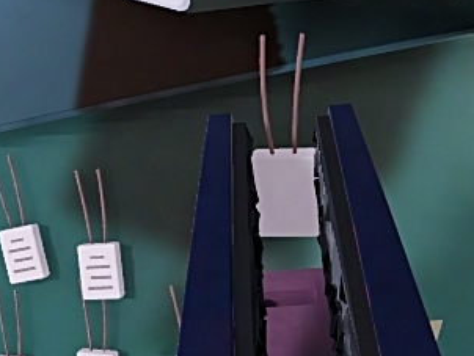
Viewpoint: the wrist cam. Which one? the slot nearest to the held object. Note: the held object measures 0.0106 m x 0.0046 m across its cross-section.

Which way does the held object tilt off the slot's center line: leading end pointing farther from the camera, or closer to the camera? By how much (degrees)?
farther, 1 degree

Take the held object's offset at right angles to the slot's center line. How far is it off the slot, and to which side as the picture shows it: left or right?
1.7 mm to the right

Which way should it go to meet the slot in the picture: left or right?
Left

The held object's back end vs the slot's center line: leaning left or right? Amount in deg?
right, 1 degree

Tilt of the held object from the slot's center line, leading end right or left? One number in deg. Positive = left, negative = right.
1

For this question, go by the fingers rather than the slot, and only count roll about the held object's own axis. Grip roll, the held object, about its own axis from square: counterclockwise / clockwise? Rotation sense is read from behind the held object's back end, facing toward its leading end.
clockwise

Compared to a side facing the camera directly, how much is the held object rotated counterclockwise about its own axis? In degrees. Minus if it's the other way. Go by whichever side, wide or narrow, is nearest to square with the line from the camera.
-9

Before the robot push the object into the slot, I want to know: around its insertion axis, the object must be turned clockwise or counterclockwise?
Counterclockwise

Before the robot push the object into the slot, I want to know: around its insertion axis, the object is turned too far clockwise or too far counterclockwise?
Too far clockwise

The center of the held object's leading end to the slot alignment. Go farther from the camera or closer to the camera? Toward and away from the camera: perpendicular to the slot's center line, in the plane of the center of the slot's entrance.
farther

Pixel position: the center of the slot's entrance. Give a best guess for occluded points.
(286, 298)

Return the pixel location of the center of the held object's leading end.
(290, 231)

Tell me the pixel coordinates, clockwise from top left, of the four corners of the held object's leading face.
(261, 224), (322, 224), (320, 237), (257, 237)

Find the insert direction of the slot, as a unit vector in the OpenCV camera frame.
[0.08, 0.94, 0.33]

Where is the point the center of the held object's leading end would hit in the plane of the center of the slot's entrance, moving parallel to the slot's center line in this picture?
(297, 311)

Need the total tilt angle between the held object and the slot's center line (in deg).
1 degree
